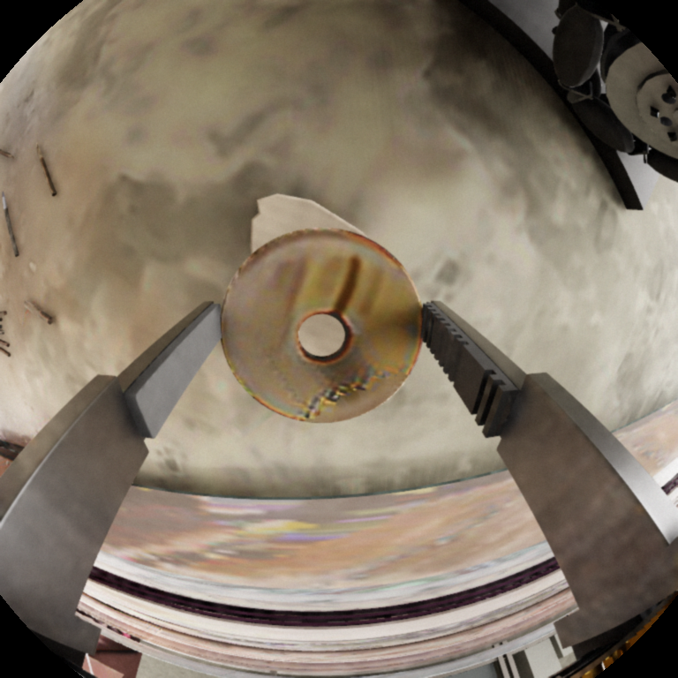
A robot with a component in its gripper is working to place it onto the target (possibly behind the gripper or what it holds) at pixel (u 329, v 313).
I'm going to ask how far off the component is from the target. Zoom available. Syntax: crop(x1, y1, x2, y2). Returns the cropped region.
crop(120, 90, 520, 490)
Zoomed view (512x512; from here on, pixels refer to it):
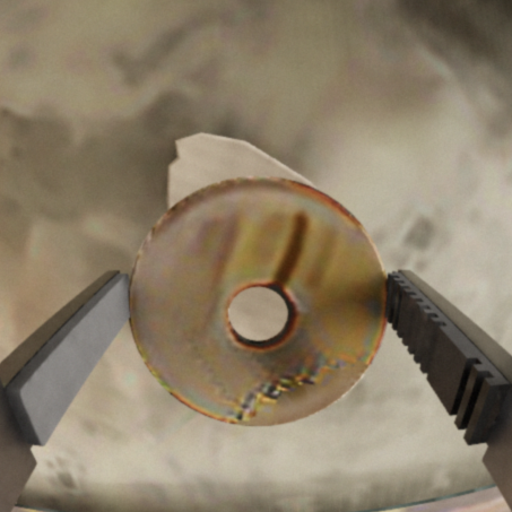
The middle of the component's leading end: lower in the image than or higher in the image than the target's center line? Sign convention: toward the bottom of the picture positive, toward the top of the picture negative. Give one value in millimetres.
-8.1
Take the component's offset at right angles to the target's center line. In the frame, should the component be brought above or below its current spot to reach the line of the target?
Below
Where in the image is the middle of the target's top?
[268, 286]
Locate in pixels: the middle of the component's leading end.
[258, 313]
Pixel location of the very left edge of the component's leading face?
[130, 315]
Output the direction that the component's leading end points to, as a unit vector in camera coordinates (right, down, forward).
[-0.05, -0.33, 0.94]
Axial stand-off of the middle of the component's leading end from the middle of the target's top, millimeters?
Hard to tell when looking along the axis: probably 57 to 74 mm. A side view would settle it.
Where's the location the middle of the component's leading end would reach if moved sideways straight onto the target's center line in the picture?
[269, 341]
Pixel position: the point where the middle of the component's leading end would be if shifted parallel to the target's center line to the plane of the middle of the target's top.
[260, 267]
